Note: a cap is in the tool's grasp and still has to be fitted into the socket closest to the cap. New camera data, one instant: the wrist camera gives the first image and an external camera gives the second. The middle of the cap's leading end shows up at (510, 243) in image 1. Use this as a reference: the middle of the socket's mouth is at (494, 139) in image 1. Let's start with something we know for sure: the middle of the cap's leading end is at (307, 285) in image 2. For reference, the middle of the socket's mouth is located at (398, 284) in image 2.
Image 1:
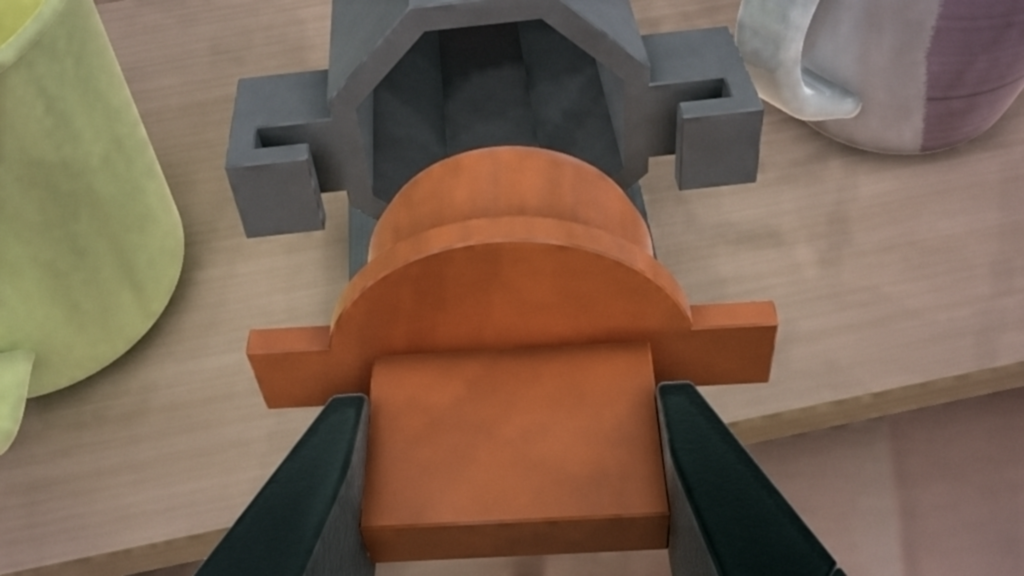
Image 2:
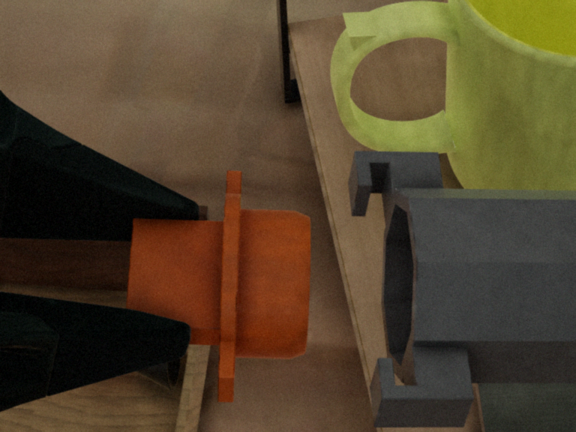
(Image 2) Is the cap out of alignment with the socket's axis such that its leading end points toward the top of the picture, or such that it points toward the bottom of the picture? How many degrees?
Down, 1.4°
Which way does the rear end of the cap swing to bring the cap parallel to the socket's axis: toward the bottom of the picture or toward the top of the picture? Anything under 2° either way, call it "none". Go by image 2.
none
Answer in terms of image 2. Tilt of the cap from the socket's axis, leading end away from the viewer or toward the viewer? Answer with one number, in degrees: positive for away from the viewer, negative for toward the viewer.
-5.7
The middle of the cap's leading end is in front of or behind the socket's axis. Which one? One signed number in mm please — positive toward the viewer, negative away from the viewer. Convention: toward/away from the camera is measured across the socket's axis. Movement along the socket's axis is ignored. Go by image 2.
-0.1
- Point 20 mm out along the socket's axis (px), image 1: (505, 224)
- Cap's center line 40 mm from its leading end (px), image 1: (515, 493)
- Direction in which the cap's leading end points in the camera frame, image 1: [-0.02, -0.74, 0.67]
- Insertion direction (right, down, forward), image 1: [-0.09, -0.69, 0.72]
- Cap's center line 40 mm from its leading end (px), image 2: (152, 280)
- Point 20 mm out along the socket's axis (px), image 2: (322, 283)
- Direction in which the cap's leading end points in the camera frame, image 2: [1.00, 0.03, 0.02]
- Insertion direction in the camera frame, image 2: [0.99, 0.01, 0.12]
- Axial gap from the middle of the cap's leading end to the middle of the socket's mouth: 23.8 mm
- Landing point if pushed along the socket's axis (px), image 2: (398, 286)
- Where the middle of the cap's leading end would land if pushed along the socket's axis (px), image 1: (496, 141)
